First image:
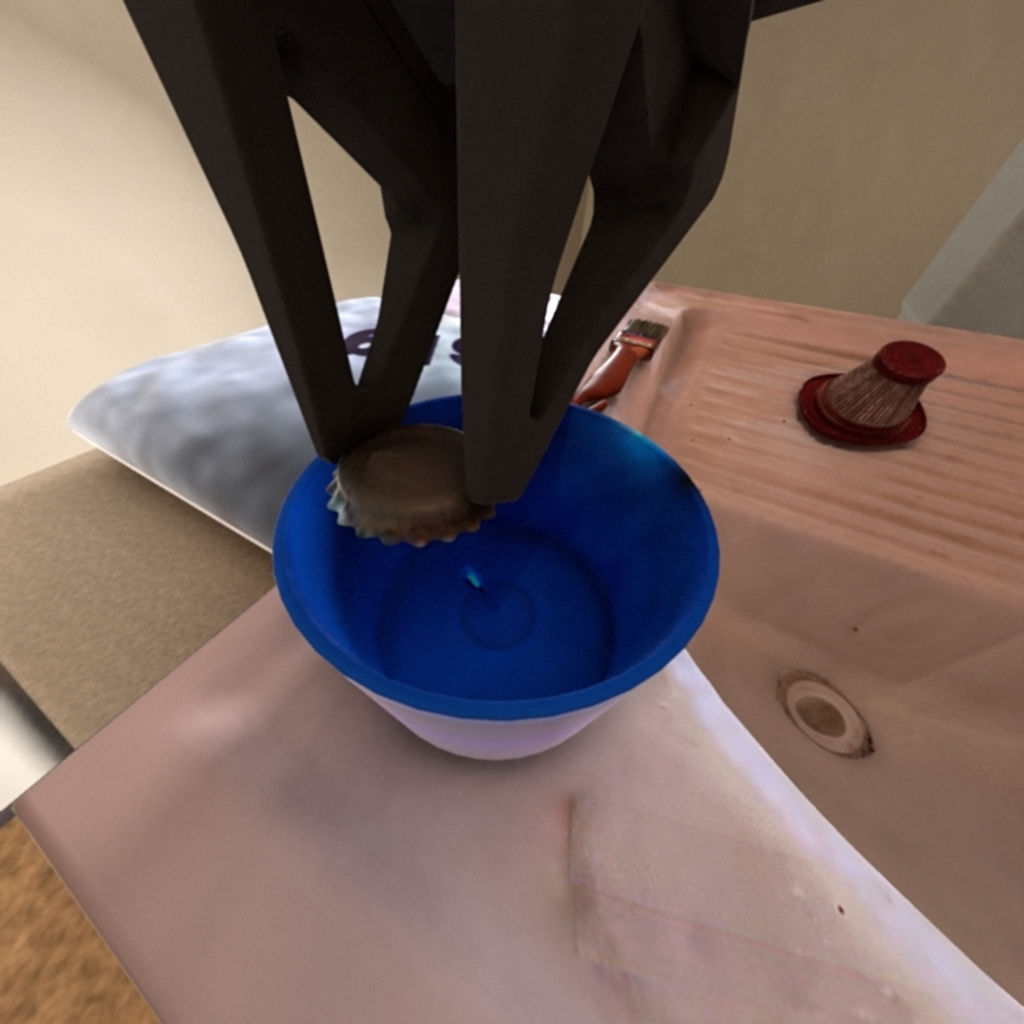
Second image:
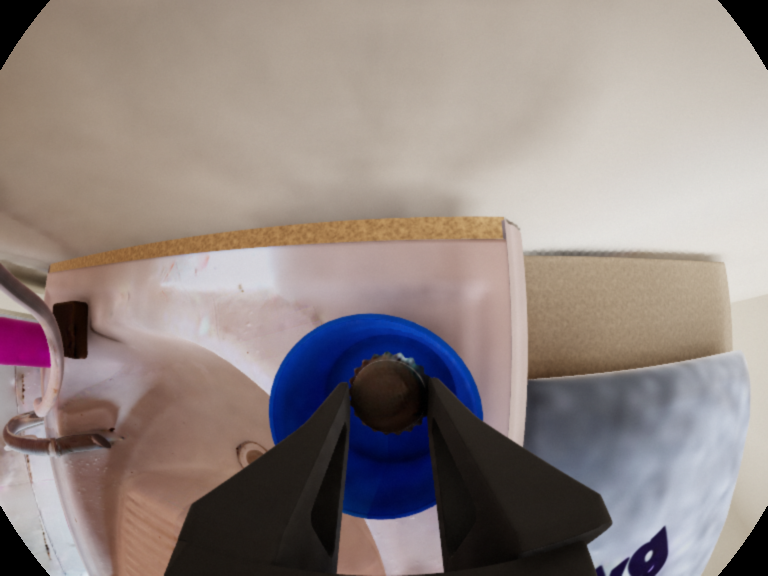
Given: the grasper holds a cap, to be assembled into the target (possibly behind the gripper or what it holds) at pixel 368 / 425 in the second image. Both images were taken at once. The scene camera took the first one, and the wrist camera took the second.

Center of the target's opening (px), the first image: x=502, y=488
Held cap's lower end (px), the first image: x=420, y=482
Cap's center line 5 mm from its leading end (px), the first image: x=418, y=461
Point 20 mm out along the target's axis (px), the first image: x=505, y=410
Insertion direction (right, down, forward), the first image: [-0.04, 0.70, 0.71]
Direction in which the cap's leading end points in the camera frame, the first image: [-0.10, 0.73, 0.67]
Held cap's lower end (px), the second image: x=389, y=394
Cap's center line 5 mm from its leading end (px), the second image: x=387, y=397
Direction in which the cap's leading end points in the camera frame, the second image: [0.19, 0.11, 0.98]
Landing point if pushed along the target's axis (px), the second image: x=392, y=391
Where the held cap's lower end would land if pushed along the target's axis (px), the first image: x=426, y=513
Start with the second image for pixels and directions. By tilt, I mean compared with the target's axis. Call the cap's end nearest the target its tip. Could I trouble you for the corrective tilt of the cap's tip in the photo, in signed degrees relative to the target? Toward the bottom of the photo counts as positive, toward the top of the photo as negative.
+4.0°
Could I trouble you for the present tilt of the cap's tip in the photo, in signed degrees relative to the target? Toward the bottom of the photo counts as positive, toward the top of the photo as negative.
-4.0°
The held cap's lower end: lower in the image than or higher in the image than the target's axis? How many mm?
15 mm higher
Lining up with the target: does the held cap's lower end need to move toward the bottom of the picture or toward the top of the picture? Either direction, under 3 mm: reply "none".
Down
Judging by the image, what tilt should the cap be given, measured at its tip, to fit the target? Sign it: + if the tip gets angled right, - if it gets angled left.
-1.7°
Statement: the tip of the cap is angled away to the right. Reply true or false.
true
